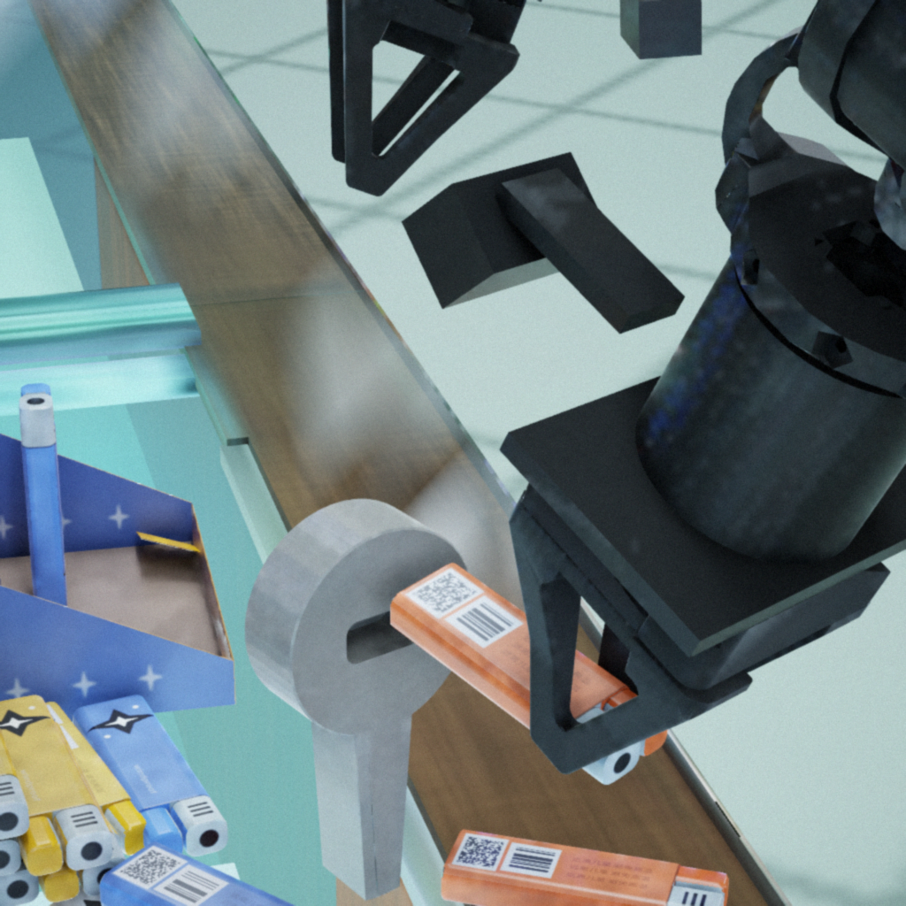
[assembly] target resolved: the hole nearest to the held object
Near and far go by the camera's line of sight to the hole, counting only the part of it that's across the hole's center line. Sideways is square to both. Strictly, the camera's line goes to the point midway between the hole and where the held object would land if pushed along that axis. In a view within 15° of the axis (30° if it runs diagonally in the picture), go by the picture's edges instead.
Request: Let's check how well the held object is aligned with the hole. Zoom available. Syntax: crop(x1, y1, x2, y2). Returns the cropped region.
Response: crop(260, 400, 600, 740)
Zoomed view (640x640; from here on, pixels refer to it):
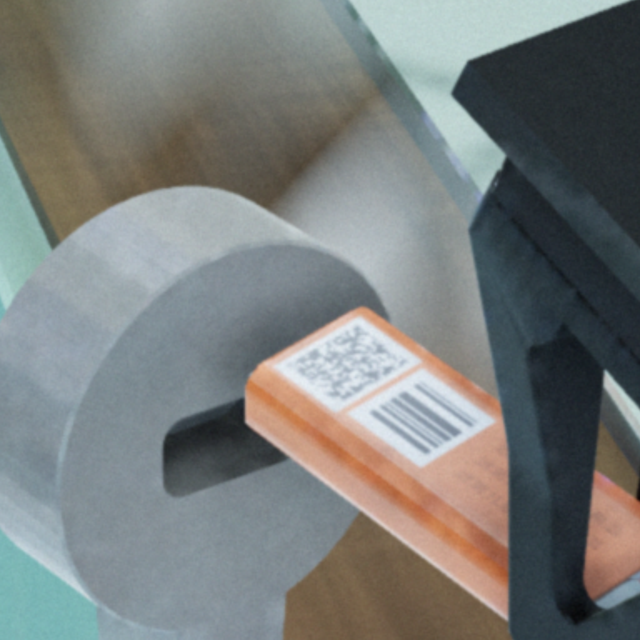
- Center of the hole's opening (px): (234, 439)
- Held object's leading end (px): (306, 365)
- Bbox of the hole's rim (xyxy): [162, 376, 305, 504]
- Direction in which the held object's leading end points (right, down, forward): [-0.68, -0.46, 0.58]
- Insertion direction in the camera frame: [-0.61, -0.33, 0.72]
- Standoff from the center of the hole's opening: 14 mm
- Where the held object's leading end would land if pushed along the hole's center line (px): (251, 330)
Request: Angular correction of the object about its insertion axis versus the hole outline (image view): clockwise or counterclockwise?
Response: clockwise
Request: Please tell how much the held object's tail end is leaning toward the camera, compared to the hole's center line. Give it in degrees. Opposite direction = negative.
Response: -11
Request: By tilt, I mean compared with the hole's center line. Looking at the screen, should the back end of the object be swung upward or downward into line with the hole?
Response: upward
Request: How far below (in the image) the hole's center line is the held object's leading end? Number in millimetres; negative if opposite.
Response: -15
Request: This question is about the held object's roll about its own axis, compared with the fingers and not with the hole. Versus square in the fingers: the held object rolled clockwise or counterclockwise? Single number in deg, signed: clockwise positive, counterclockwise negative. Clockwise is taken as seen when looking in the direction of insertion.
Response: -10
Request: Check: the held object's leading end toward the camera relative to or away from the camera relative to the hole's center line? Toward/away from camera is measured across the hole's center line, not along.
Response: Toward
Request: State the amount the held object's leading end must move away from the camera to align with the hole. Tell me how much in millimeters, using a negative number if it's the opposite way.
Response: 10
